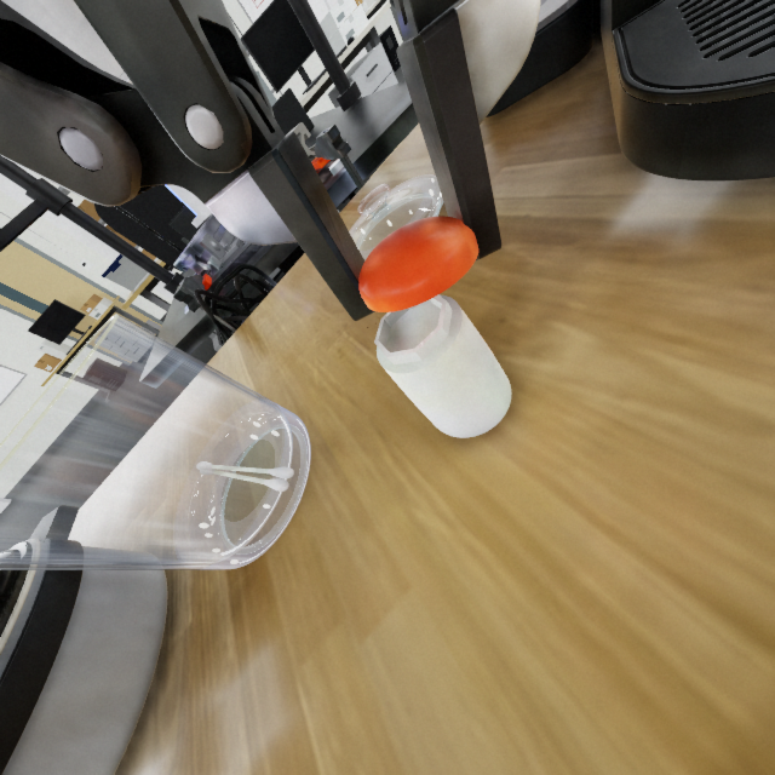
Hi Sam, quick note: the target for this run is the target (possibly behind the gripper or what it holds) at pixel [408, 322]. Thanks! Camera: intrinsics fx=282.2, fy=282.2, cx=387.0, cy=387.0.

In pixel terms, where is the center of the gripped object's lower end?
[418, 275]
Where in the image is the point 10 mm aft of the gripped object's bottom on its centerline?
[401, 235]
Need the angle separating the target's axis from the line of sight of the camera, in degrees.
52
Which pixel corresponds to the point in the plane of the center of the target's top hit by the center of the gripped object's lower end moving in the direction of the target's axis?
[437, 306]
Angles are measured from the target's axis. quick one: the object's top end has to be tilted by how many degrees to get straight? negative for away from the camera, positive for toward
+9°
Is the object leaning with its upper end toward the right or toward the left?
Its upper end is leaning toward the right.
